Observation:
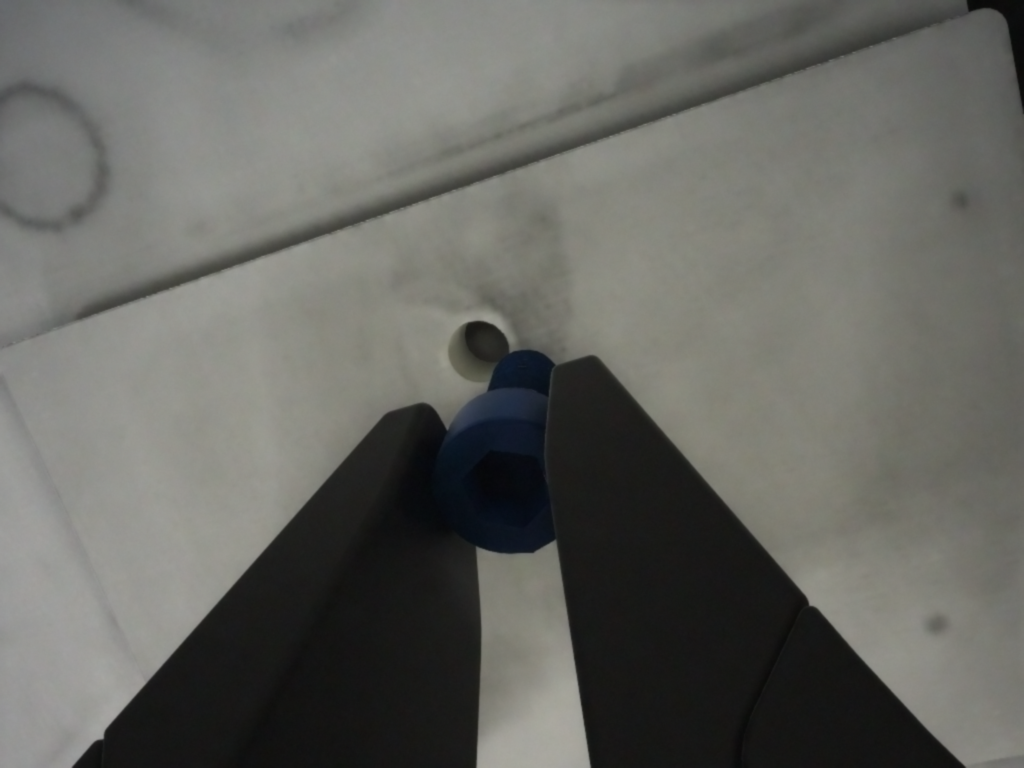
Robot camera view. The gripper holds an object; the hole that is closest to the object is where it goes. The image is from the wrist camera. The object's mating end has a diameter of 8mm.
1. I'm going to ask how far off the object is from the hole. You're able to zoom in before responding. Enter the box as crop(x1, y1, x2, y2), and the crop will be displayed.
crop(360, 210, 700, 550)
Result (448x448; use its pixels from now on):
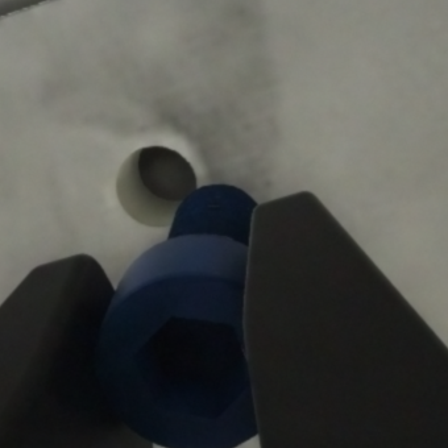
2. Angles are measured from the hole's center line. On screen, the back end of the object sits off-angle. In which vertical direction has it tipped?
Down
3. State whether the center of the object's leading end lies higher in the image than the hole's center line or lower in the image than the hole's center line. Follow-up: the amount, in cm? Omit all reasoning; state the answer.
Higher, 0.05 cm
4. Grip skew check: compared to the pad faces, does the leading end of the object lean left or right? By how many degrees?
Left, 3.4 degrees
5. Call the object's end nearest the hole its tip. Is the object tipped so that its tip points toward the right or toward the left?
Its tip points toward the left.
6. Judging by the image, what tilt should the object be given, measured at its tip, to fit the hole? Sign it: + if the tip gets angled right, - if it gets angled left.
2.2°
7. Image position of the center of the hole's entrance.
[156, 186]
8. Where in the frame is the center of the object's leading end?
[219, 225]
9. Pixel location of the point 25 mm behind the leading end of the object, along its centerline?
[197, 348]
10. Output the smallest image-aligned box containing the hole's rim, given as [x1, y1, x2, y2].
[116, 146, 196, 226]
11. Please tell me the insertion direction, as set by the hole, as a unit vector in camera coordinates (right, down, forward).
[0.11, -0.23, 0.97]
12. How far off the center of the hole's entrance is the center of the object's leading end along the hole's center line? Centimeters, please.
Hard to tell when looking along the axis: about 1.10 to 2.30 cm. A look from the side would help.
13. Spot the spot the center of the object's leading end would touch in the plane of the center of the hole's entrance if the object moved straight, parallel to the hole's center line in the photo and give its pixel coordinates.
[236, 184]
